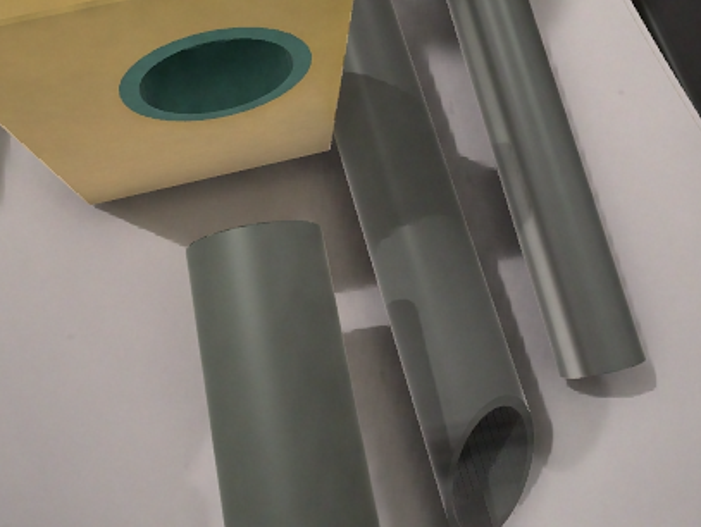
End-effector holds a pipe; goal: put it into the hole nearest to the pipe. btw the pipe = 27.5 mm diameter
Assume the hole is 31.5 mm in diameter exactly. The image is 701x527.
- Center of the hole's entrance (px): [217, 79]
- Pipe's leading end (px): [254, 239]
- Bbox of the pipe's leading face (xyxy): [185, 219, 320, 257]
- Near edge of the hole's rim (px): [209, 41]
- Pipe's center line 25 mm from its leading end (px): [275, 365]
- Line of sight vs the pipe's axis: 77.7 degrees
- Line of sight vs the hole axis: 64.3 degrees
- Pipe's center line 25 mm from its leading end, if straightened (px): [283, 363]
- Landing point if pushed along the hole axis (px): [220, 95]
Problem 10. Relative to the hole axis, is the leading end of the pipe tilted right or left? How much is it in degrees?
Right, 3.5 degrees
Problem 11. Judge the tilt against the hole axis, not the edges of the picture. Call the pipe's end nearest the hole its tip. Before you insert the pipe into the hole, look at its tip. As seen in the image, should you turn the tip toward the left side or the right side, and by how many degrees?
The left side, 3.5 degrees
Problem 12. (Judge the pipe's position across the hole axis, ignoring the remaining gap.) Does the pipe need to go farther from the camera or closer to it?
Closer to the camera, by 7.5 mm.
